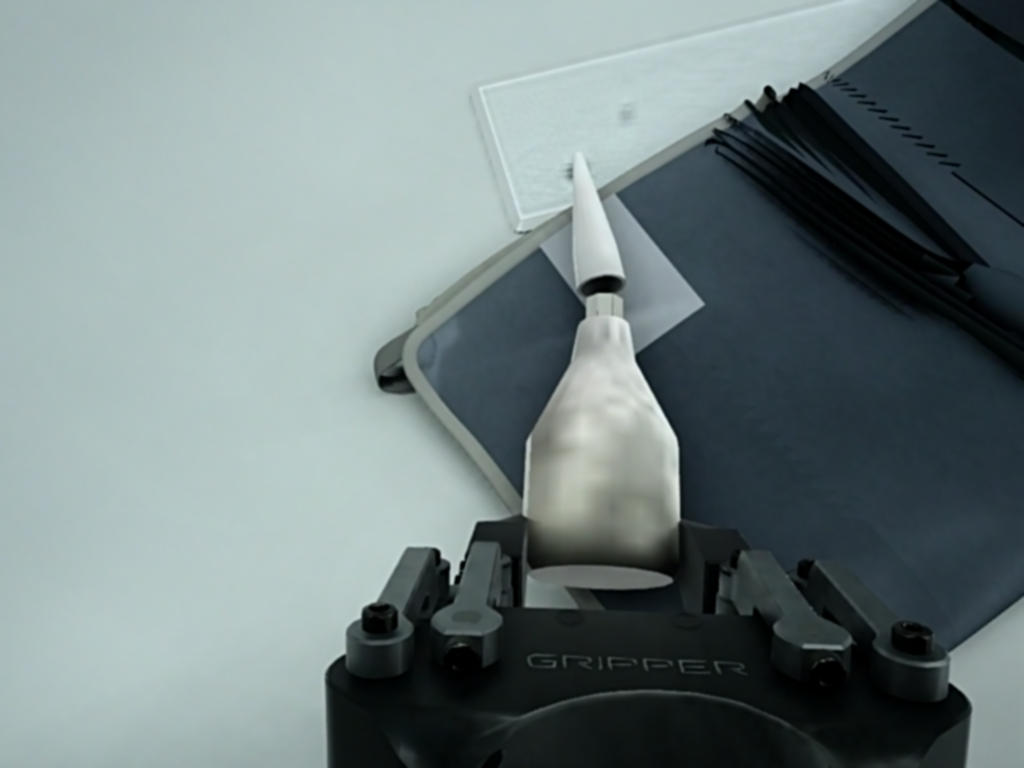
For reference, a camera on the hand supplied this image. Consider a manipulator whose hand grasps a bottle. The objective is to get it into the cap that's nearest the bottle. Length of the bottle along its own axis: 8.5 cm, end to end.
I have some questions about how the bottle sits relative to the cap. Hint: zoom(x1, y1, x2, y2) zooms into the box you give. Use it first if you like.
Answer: zoom(520, 260, 690, 430)
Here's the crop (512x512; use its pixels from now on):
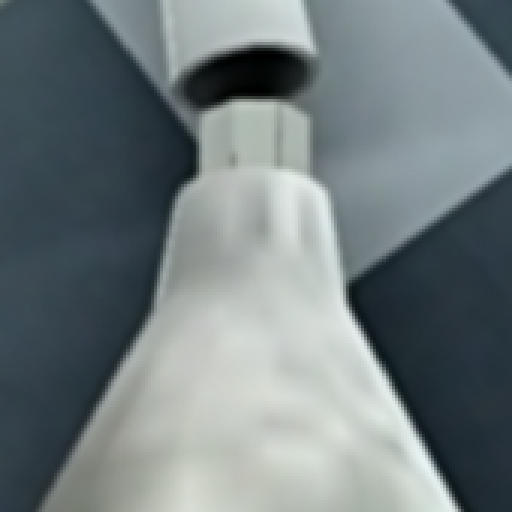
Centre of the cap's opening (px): (245, 80)
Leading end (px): (253, 126)
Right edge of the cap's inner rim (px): (309, 68)
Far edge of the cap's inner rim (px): (250, 109)
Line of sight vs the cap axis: 62 deg
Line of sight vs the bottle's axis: 61 deg
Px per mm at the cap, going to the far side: 4.5
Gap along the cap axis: 0.5 cm
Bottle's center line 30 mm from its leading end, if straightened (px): (302, 393)
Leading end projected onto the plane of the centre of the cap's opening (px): (246, 84)
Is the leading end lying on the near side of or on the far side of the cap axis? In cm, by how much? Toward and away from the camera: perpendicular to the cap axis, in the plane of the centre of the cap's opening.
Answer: Far side, 0.1 cm
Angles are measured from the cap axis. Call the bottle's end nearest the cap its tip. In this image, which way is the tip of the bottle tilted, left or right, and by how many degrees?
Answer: Right, 10 degrees
